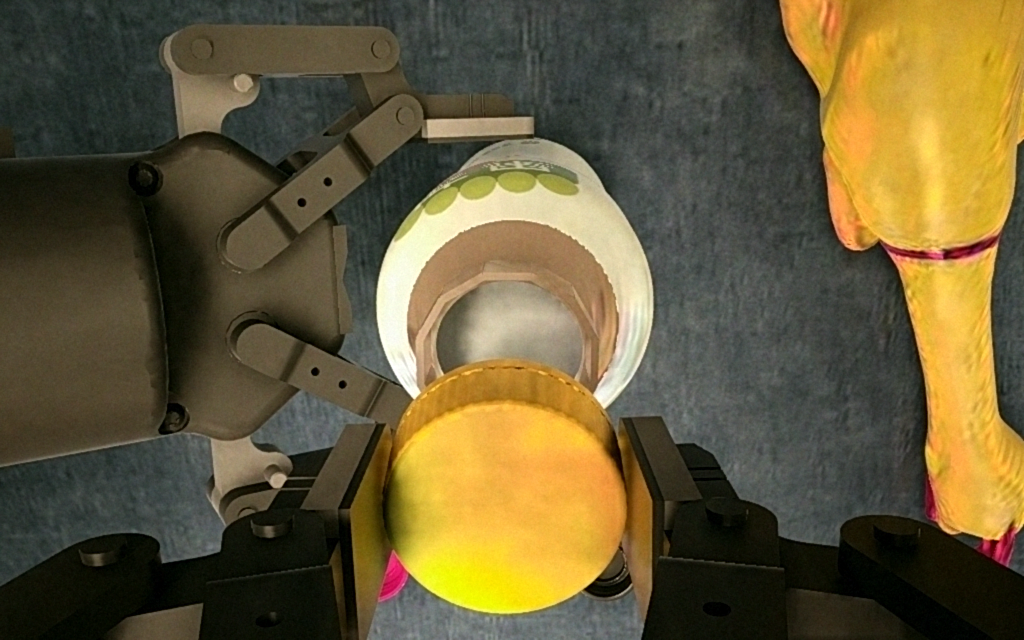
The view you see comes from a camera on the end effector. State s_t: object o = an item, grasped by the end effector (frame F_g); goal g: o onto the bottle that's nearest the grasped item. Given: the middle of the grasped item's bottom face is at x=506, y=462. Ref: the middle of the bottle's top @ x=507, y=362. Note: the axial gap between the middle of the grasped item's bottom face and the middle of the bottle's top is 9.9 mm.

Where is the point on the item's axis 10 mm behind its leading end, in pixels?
x=505, y=492

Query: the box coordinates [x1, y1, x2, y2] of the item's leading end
[392, 357, 618, 558]

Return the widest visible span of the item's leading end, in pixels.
227

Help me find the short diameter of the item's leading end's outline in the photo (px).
200

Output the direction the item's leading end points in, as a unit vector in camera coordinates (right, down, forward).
[0.01, -0.35, 0.94]

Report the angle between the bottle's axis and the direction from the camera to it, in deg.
15

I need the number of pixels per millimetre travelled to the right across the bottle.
5.6

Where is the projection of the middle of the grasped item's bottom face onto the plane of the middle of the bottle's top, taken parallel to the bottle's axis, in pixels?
x=506, y=442

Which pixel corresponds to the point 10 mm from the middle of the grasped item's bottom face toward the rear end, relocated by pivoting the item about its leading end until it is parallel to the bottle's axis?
x=505, y=484

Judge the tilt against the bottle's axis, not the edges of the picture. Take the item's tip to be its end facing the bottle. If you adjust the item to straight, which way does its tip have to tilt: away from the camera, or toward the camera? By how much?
Away from the camera, 8 degrees

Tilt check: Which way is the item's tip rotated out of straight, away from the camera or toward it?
The tip is rotated 8° toward the camera.

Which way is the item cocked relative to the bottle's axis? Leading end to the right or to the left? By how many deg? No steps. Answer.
1 degree left

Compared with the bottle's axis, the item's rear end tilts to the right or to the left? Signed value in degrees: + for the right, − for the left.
1

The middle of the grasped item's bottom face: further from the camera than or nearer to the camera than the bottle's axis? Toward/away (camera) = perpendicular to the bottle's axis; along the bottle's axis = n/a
further

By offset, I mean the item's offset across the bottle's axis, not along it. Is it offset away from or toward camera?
Away

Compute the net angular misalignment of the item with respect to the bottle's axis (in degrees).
8
